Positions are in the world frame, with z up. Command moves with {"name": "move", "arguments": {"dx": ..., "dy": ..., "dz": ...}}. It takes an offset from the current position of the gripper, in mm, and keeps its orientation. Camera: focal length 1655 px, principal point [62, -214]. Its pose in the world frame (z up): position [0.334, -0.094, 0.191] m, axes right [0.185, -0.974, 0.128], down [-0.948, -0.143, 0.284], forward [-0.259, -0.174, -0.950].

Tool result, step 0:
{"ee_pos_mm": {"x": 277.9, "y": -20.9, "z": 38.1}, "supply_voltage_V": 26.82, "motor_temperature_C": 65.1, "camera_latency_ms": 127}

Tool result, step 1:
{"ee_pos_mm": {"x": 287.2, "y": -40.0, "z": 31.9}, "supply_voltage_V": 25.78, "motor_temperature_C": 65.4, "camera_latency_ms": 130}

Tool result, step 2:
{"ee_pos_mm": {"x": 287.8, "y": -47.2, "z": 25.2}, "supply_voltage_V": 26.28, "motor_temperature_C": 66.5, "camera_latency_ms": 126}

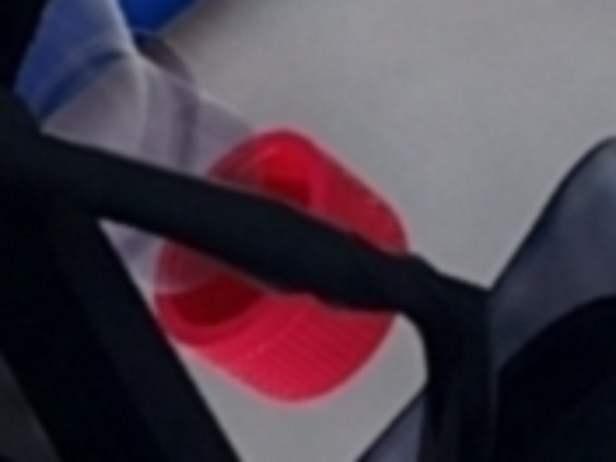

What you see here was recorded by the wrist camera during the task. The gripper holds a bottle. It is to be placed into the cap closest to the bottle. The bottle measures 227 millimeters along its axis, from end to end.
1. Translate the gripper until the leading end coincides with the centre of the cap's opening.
{"name": "move", "arguments": {"dx": -6.1, "dy": -8.7, "dz": -2.1}}
